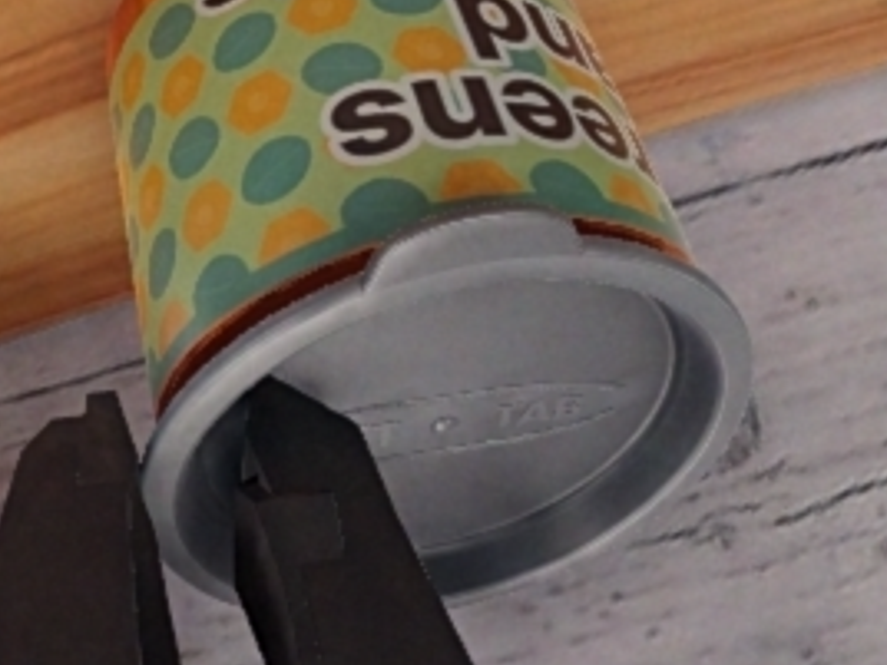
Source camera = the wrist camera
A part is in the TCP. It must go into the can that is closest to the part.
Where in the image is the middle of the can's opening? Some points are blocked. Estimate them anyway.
x=438, y=388
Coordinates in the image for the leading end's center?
x=442, y=422
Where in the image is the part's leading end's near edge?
x=397, y=260
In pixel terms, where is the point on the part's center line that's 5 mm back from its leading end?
x=454, y=461
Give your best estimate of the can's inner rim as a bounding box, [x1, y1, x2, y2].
[165, 225, 698, 500]
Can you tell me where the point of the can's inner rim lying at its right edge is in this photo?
x=698, y=317
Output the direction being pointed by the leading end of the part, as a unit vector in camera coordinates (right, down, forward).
[-0.14, -0.76, 0.63]
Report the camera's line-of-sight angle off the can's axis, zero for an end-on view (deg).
65°
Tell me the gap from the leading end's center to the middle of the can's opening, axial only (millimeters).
5.7 mm
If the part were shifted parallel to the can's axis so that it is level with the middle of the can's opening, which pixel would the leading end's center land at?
x=430, y=375
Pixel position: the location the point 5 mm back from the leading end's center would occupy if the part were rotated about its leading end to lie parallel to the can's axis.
x=453, y=464
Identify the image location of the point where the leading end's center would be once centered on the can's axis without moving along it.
x=450, y=434
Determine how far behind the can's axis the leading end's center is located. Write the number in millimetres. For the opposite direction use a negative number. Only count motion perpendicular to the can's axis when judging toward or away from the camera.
-3.8
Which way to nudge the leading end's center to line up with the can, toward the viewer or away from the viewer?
Away
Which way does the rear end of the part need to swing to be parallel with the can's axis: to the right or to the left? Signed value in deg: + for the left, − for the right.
+2
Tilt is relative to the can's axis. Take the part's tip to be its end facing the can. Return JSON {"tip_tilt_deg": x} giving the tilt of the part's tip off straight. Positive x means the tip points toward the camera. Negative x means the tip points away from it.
{"tip_tilt_deg": -9}
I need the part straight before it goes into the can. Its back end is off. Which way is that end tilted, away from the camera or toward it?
Toward the camera.
